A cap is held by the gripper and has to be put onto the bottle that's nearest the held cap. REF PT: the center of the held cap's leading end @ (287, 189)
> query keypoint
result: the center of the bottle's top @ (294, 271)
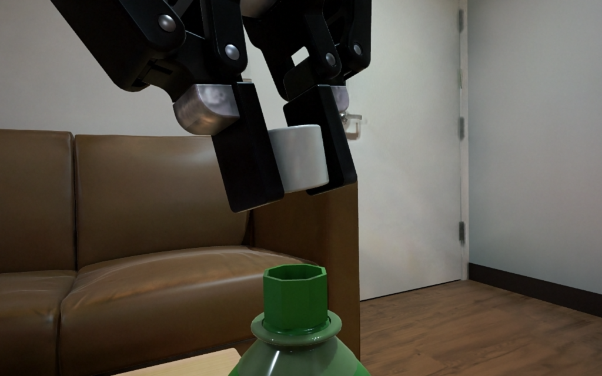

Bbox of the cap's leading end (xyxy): [245, 182, 329, 197]
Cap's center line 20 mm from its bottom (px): (278, 133)
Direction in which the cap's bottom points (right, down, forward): [0.16, 0.98, 0.07]
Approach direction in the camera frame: [0.03, 1.00, 0.05]
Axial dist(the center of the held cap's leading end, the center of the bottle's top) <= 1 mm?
No
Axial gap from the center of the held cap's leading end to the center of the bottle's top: 30.9 mm
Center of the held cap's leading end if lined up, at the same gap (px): (292, 188)
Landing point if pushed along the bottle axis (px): (290, 275)
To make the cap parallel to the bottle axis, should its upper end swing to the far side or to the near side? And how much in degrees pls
Far side, 1.3°
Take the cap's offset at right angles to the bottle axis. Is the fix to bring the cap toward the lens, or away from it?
Away from the lens, 5.4 mm.
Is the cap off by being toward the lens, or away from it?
Toward the lens, 5.4 mm.
